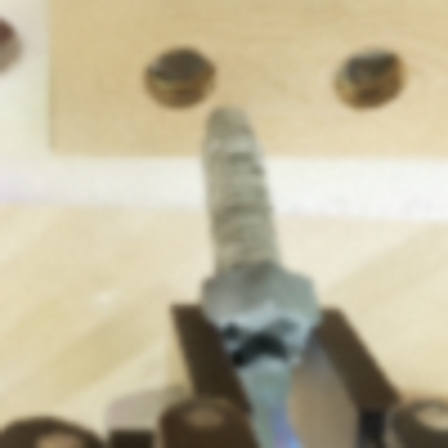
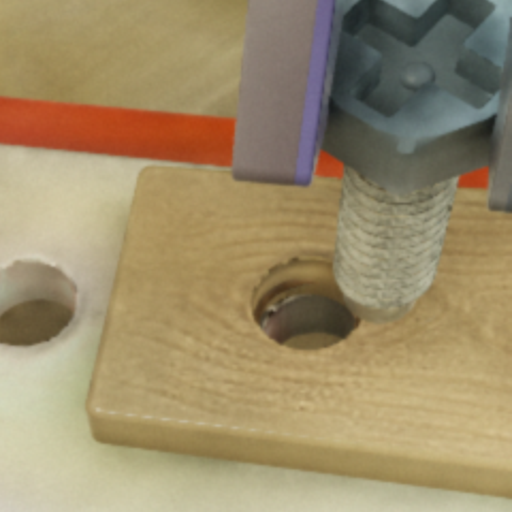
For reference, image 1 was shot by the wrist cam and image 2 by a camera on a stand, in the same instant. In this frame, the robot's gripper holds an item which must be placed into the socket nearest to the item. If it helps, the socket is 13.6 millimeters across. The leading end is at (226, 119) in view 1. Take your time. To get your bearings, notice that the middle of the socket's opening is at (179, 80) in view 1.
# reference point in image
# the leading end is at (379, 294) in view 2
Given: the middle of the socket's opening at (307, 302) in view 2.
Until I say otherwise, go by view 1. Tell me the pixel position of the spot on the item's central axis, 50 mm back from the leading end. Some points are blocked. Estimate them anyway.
(258, 339)

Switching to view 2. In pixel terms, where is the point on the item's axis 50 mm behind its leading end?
(419, 54)

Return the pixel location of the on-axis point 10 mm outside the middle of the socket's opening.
(309, 259)

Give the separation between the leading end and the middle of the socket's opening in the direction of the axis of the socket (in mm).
8 mm

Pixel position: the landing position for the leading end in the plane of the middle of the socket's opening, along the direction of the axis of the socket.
(375, 330)

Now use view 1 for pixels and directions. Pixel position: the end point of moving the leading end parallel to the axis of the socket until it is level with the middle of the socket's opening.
(222, 93)

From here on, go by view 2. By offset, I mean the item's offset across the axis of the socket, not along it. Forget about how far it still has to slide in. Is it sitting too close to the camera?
Yes

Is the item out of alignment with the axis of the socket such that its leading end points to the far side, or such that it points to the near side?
Far side

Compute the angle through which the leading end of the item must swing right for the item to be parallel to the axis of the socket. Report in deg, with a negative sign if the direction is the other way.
+1

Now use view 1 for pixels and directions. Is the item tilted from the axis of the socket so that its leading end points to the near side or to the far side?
Near side
